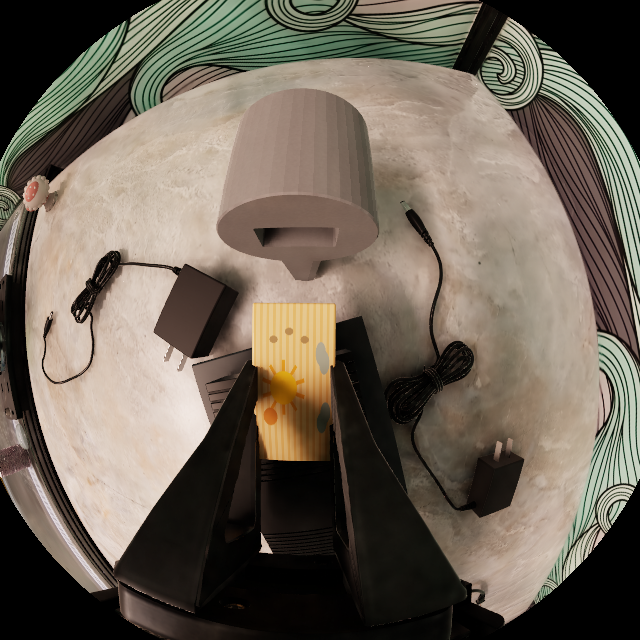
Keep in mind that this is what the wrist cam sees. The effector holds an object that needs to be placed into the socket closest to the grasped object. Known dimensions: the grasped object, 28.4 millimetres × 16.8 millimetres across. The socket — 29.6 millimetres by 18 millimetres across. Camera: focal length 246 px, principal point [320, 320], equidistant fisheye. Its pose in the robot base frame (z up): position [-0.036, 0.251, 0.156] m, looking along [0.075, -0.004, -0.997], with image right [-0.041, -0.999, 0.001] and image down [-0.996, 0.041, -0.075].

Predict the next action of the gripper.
Tilt the object's rear end 3 deg nearer to the camera, pivoting on its leading end. Move the object 4.6 mm nearer to the camera. Then slide it straight in.

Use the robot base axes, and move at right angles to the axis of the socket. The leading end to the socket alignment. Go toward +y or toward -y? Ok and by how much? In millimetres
0.6 mm -y

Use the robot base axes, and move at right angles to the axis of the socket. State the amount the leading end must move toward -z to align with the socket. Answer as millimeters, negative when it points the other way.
-4.6

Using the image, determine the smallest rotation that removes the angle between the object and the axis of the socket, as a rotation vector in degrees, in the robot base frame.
[0, 3, 0]

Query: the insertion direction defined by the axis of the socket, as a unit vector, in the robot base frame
[1.00, -0.05, 0.00]
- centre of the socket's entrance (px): [297, 237]
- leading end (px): [295, 304]
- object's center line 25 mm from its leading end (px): [294, 372]
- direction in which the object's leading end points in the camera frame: [0.01, -1.00, 0.02]
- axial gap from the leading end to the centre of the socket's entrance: 24.5 mm
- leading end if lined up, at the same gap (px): [295, 302]
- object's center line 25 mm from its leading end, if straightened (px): [294, 372]
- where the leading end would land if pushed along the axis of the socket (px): [297, 242]
